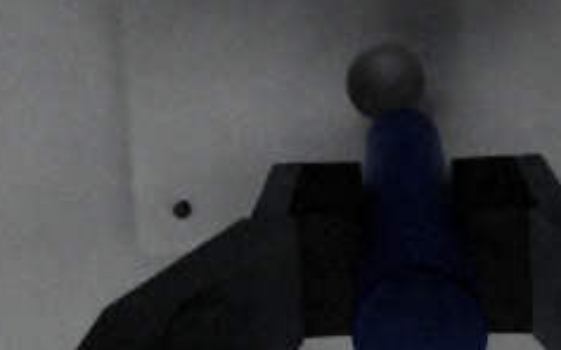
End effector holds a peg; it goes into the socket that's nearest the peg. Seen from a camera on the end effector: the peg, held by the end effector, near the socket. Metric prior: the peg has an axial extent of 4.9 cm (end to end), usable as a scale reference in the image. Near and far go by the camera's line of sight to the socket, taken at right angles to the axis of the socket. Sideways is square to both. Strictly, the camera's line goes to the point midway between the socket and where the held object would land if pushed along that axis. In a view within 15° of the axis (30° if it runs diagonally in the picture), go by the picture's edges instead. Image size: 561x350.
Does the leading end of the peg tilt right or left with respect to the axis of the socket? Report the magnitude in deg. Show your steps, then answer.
Leading end at (402, 143)
30 mm back along its center line: (410, 231)
If it were straight, that would be at (436, 228)
The difference has a component of 24.7 px left
At about 6.55 px/mm, that's 24.7 / 6.55 = 3.8 mm
Its rear end leans asin(3.8 / 30) = 7° that way, so its leading end points right
Answer: 7 degrees right

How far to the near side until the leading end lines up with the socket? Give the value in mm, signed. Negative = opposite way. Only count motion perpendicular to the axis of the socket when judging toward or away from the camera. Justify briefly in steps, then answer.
Leading end at (402, 143), socket at (386, 82)
Gap along the axis ≈ 3.8 mm
Pushed straight in, it lands at (400, 136)
Its miss has a component of 55.2 px to the far side
Scale that way ≈ 4.45 px/mm
Offset = 55.2 / 4.45 = 12.4 mm
Answer: 12.4
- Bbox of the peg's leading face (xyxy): [365, 106, 441, 180]
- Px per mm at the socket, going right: 4.6
